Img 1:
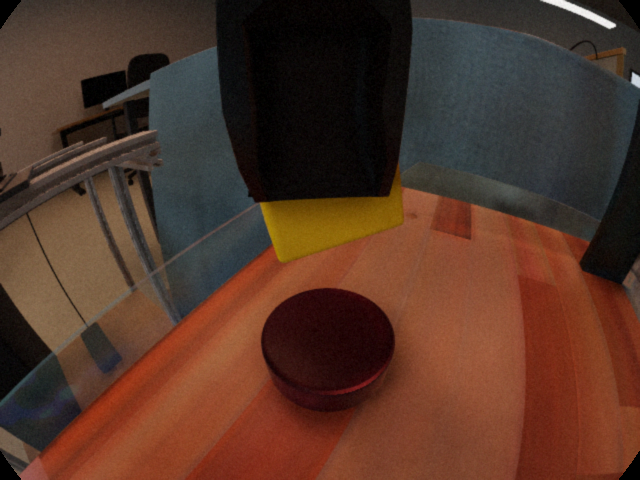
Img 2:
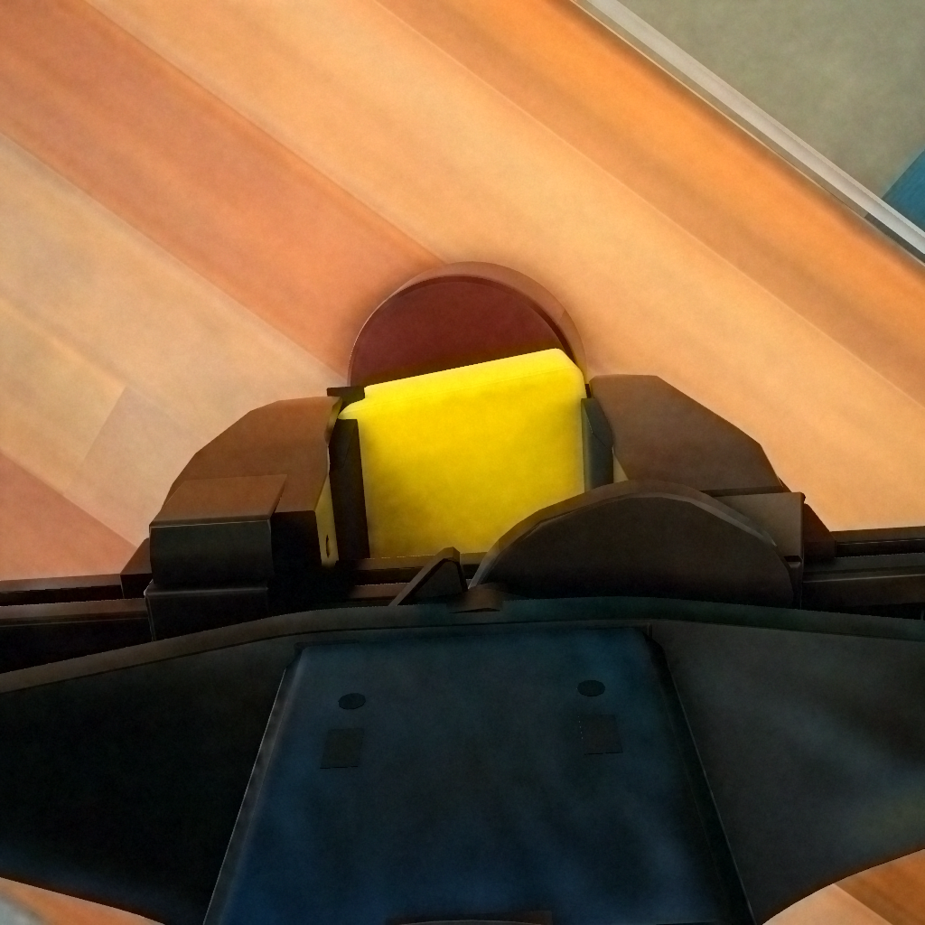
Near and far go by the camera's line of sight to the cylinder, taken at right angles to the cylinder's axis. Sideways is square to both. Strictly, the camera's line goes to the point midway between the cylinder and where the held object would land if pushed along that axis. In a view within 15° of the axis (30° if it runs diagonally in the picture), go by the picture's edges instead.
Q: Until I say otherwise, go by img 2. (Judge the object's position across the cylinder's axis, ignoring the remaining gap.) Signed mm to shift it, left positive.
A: 8.0 mm

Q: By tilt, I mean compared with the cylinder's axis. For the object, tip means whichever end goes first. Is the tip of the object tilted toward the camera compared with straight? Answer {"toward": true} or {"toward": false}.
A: {"toward": false}

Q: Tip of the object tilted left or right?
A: Left
